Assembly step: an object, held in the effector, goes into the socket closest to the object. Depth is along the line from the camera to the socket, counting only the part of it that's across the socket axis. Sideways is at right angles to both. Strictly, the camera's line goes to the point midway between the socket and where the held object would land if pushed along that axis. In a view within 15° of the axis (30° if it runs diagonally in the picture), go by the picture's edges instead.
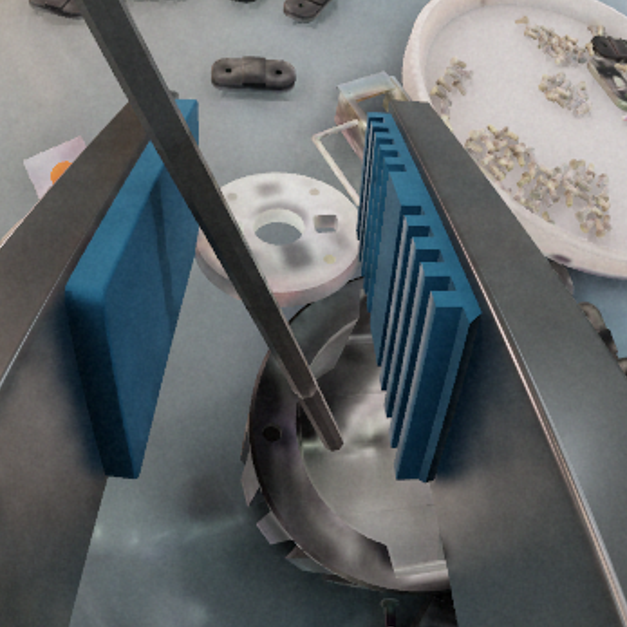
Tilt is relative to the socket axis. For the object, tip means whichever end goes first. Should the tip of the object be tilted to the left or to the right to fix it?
The tip should be tilted to the left.
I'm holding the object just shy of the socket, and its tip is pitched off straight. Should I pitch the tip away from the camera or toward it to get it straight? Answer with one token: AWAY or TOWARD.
AWAY
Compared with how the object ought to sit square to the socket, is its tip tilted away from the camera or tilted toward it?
Toward it
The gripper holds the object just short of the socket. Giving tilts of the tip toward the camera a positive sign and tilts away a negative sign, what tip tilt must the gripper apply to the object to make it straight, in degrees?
-10°
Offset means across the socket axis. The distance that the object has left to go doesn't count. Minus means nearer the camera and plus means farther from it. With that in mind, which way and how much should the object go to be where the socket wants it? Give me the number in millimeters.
-12.8 mm
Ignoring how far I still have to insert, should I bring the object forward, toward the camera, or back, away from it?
I should bring it forward.
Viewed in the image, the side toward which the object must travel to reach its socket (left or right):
Right
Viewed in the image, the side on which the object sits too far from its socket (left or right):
Left
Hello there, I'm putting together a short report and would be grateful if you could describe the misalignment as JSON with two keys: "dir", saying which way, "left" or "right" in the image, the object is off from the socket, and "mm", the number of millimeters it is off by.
{"dir": "left", "mm": 32.2}
